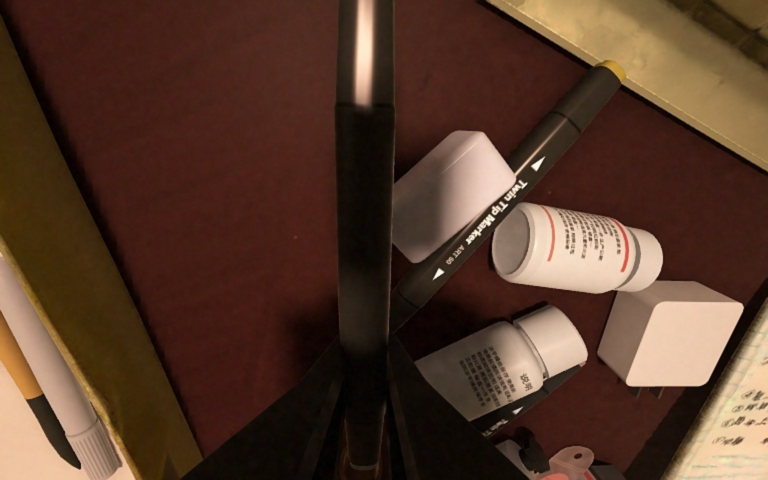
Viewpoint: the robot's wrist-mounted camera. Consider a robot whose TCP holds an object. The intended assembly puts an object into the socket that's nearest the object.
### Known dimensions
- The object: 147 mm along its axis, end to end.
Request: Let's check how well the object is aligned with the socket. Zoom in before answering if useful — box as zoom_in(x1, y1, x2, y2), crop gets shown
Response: zoom_in(280, 320, 440, 480)
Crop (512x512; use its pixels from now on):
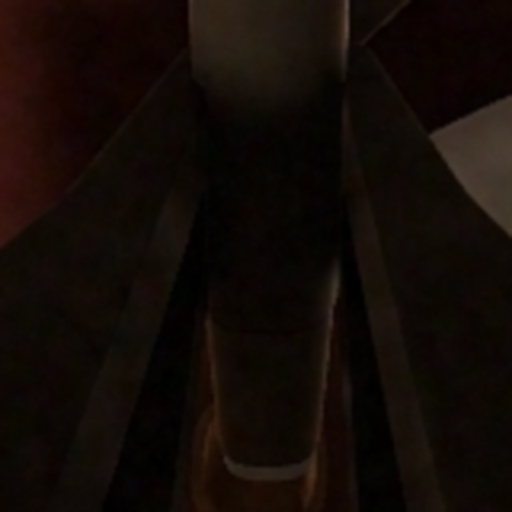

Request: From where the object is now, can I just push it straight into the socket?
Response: No. Tilt the object's tail end 5 deg right, pivoting on its leading end. Shift the object 0.08 cm left and 0.45 cm farther from the camera. Then guide it straight in.
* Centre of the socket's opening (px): [259, 459]
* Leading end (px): [269, 436]
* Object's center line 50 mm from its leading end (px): [272, 90]
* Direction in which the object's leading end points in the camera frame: [-0.03, 0.93, 0.36]
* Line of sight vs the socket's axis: 36 deg
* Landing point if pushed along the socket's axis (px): [261, 497]
